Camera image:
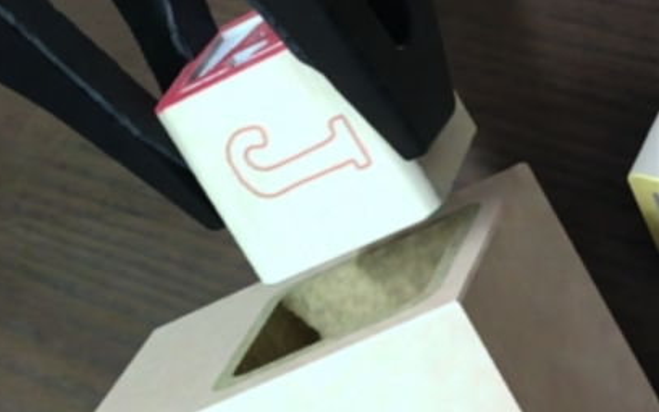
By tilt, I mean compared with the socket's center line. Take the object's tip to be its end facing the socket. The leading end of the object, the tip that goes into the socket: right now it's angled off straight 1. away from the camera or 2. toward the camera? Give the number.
1

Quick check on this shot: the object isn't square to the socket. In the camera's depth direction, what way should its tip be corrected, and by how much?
Toward the camera, 4.0°

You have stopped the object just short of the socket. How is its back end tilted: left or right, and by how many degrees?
Left, 1.6°

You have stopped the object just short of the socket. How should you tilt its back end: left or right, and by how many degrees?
Right, 1.6°

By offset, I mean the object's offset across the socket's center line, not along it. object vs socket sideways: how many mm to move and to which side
9 mm, left

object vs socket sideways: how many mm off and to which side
9 mm, right

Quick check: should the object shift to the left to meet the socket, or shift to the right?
It should shift to the left.
